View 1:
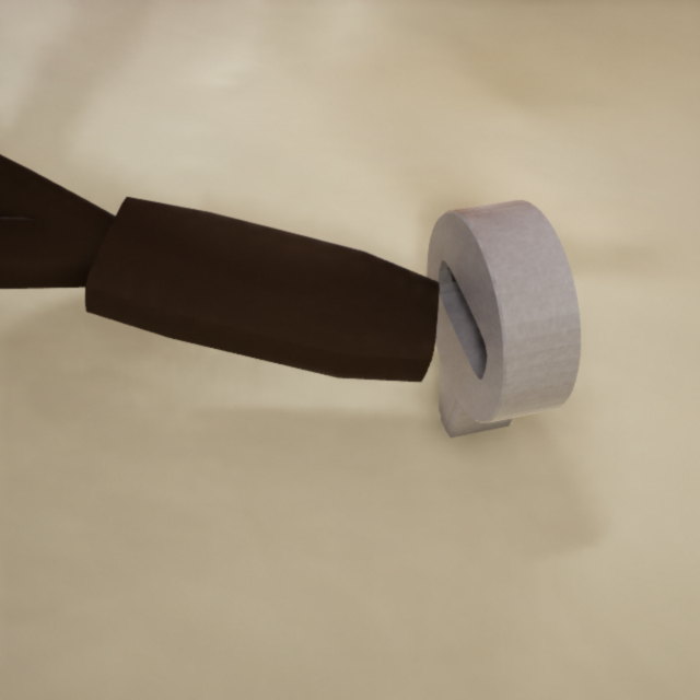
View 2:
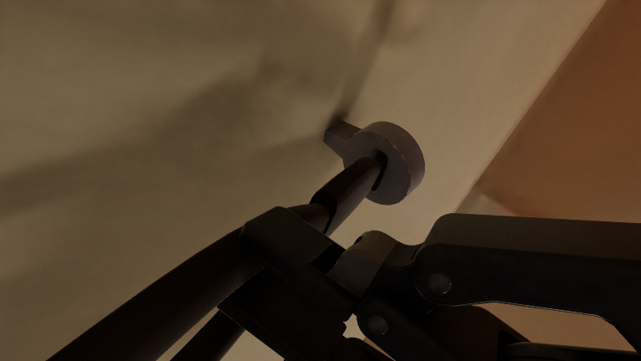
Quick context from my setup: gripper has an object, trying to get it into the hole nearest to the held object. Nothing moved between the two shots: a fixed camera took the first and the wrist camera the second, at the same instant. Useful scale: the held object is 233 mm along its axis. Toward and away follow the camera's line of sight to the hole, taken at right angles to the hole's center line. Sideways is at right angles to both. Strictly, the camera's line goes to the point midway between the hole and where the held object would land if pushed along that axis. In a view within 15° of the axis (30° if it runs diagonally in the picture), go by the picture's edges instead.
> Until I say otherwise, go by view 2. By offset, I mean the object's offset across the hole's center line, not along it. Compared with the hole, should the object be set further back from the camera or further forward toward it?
Further forward
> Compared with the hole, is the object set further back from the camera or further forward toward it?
Further back
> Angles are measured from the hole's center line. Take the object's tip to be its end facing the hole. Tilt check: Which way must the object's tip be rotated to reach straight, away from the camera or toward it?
The tip must be rotated 22.6° toward the camera.
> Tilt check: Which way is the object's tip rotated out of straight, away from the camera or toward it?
The tip is rotated 22.6° away from the camera.
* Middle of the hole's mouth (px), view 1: (461, 318)
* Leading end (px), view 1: (431, 330)
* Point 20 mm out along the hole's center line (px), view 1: (385, 331)
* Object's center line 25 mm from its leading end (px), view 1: (334, 308)
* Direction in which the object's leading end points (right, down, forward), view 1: [0.97, 0.21, 0.10]
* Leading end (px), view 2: (365, 177)
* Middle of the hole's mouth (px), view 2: (374, 170)
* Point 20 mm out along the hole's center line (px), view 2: (356, 184)
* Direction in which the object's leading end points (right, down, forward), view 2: [0.40, -0.30, 0.87]
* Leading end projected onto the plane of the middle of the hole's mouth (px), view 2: (372, 171)
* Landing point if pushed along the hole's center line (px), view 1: (463, 324)
